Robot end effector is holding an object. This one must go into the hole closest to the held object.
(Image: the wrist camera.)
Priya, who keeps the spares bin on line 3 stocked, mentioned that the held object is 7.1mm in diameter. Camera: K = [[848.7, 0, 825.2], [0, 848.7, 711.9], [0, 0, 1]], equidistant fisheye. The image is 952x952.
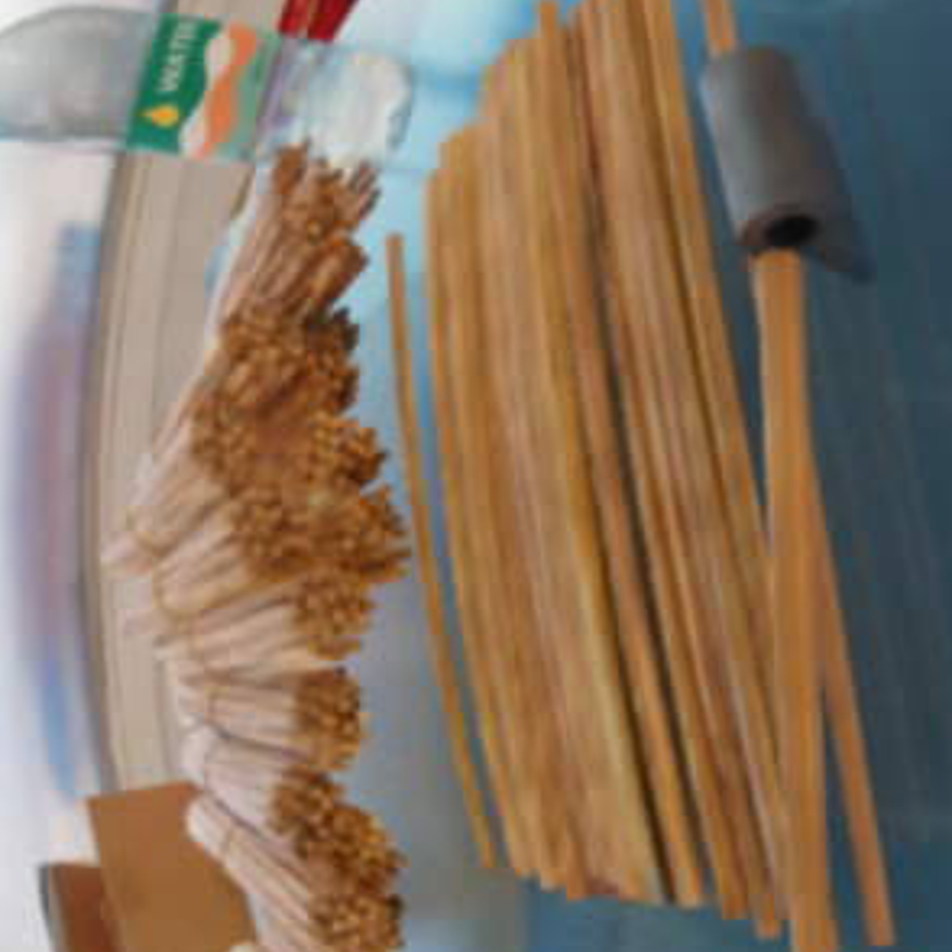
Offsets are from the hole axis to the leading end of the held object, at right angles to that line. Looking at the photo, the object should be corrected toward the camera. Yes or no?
Yes
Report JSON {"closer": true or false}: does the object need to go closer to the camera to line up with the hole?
{"closer": true}
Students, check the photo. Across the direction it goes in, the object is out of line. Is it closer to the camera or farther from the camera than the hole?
Farther
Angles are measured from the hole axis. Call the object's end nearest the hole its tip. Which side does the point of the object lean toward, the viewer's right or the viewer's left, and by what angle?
The viewer's right, 11°
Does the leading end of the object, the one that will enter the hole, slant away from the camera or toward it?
toward
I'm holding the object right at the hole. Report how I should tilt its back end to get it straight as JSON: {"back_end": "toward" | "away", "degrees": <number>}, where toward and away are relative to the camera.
{"back_end": "toward", "degrees": 5}
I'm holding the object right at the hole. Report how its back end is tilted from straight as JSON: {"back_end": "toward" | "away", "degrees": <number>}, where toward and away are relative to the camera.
{"back_end": "away", "degrees": 5}
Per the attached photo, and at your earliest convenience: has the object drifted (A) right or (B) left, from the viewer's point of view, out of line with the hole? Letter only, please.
B
